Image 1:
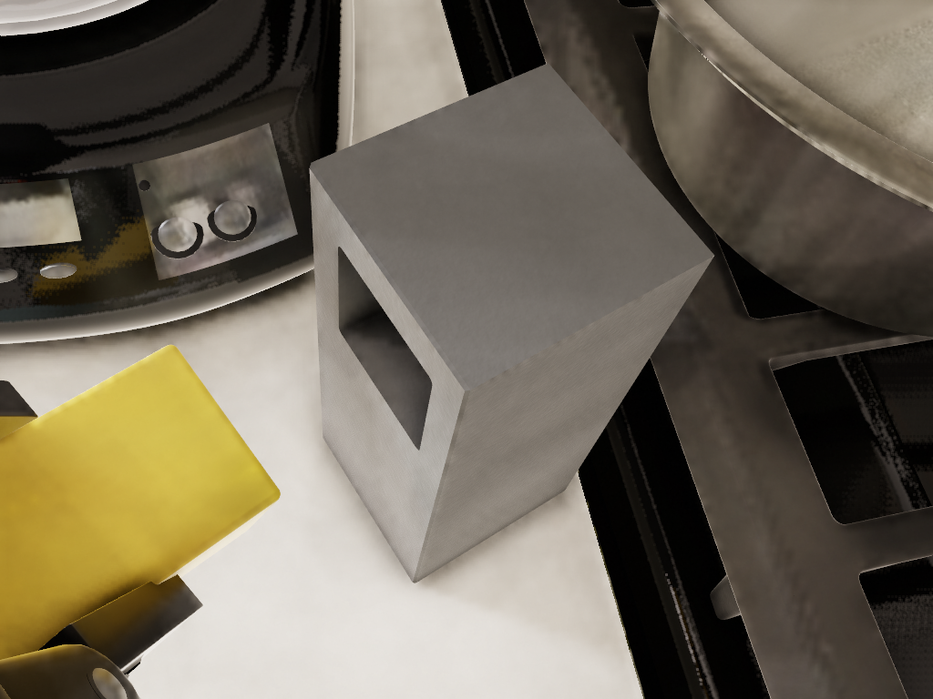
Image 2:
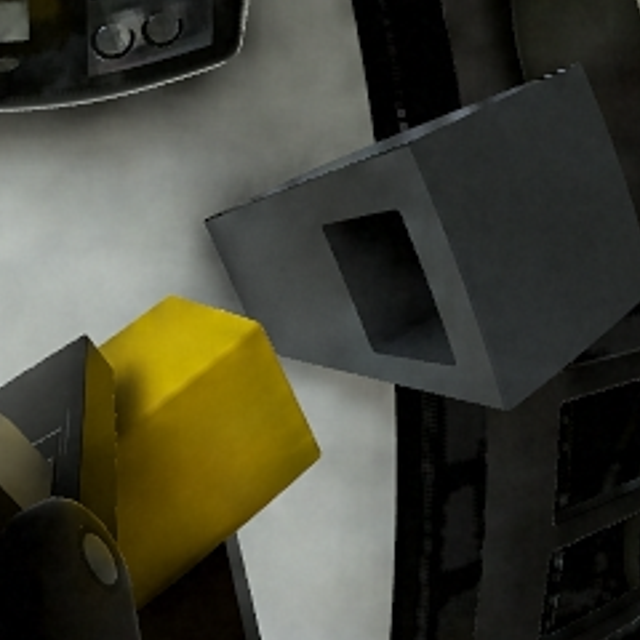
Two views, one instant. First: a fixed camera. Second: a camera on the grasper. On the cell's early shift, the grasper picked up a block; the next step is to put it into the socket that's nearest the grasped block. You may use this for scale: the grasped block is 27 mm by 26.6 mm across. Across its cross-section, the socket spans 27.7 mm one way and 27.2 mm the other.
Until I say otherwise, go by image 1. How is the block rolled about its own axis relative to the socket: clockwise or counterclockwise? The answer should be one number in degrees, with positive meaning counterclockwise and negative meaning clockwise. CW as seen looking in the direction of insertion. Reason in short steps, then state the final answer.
Across its leading end, its midline runs from (164, 370) to (267, 512)
Matched to the socket, that would run from (164, 378) to (269, 506)
So it's rolled about 14° clockwise
So: -14
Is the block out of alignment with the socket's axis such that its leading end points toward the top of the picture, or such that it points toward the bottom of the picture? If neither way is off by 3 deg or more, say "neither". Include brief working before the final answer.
Leading end at (215, 440)
30 mm back along its center line: (26, 561)
If it were straight, that would be at (17, 543)
The difference has a component of 20.4 px toward the bottom of the picture
At about 7.3 px/mm, that's 20.4 / 7.3 = 2.8 mm
Its tail end leans asin(2.8 / 30) = 5° that way, so its leading end points toward the top of the picture
So: Up
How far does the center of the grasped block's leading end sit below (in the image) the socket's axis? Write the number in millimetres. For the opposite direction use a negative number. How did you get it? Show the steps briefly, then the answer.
Leading end at (215, 440), socket at (380, 353)
Gap along the axis ≈ 29.1 mm
Pushed straight in, it lands at (382, 355)
Its miss has a component of 2.5 px toward the bottom of the picture
Scale that way ≈ 6.2 px/mm
Offset = 2.5 / 6.2 = 0.4 mm
So: 0.4
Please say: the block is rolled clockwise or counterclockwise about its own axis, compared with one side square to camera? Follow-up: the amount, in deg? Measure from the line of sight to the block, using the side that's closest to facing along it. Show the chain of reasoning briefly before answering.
Across its leading end, its midline runs from (164, 370) to (267, 512)
Square to the camera, that would run from (166, 366) to (264, 514)
So it's rolled about 8° counterclockwise
So: 8 deg counterclockwise
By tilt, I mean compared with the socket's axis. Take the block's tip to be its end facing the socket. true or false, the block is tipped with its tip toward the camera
false
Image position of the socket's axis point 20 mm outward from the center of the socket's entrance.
(268, 410)
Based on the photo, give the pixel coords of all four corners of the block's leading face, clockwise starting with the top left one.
(173, 339), (285, 494), (251, 527), (157, 396)
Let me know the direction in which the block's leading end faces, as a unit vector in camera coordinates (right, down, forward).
[0.71, -0.49, 0.50]
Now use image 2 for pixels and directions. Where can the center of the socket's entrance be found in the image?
(385, 289)
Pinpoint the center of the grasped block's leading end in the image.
(245, 370)
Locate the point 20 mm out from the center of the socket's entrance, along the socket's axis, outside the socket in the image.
(291, 342)
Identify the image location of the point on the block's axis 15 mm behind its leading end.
(174, 428)
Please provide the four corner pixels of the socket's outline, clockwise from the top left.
(320, 225), (398, 208), (458, 366), (372, 352)
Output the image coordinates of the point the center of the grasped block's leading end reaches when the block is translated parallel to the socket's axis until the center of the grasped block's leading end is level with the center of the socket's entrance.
(386, 292)
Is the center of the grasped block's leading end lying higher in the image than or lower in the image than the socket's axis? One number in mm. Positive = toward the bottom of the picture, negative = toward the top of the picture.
0.5
